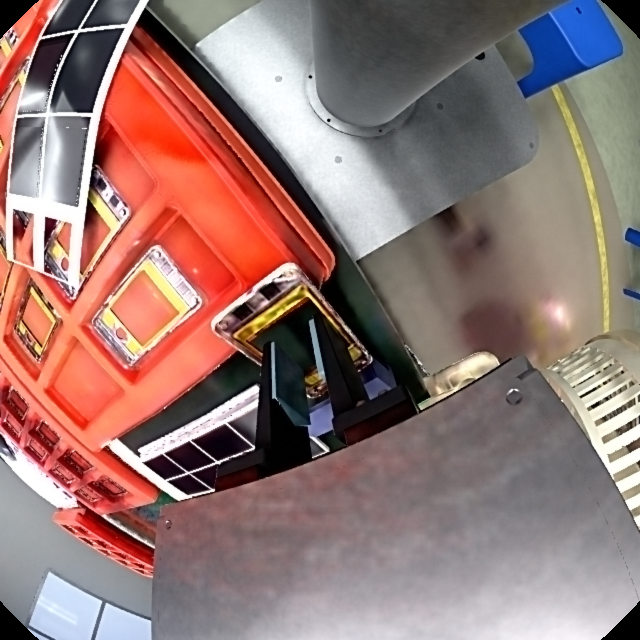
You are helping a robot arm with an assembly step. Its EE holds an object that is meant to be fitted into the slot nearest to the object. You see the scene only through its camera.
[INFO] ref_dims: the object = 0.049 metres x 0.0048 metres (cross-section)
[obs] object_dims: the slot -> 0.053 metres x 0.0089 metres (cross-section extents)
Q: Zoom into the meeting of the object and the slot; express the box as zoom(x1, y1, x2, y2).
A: zoom(140, 160, 440, 460)
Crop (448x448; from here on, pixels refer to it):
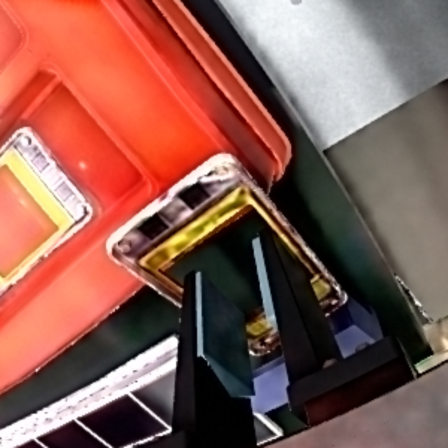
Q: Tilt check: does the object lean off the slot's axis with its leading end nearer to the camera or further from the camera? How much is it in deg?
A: further, 3°
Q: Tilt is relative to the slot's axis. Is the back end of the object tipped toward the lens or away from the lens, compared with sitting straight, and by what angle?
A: Toward the lens, 3°
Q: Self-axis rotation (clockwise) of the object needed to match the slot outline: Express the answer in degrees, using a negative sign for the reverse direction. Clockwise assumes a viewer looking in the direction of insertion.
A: +7
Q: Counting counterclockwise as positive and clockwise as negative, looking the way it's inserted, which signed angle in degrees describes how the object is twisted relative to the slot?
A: 7°
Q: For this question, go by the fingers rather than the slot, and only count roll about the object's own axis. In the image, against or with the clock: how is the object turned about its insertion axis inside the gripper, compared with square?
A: against the clock
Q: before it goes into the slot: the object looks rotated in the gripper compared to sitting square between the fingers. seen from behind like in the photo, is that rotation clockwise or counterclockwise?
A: counterclockwise
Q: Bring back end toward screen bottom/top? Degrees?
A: Toward screen bottom, 5°
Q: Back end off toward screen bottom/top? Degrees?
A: Toward screen top, 5°
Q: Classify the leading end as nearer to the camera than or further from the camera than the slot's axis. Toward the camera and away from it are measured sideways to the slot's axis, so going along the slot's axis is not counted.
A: nearer
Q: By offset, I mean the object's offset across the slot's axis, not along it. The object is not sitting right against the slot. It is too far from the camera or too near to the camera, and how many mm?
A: Too near to the camera, by 14.3 mm.
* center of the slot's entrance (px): (274, 350)
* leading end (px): (301, 326)
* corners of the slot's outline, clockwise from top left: (229, 365), (318, 316), (323, 332), (233, 381)
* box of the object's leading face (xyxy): [260, 296, 345, 355]
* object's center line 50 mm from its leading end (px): (242, 273)
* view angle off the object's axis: 34°
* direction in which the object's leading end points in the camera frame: [0.48, 0.52, 0.70]
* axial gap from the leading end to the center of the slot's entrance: 10.0 mm
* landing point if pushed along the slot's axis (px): (312, 333)
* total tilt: 5°
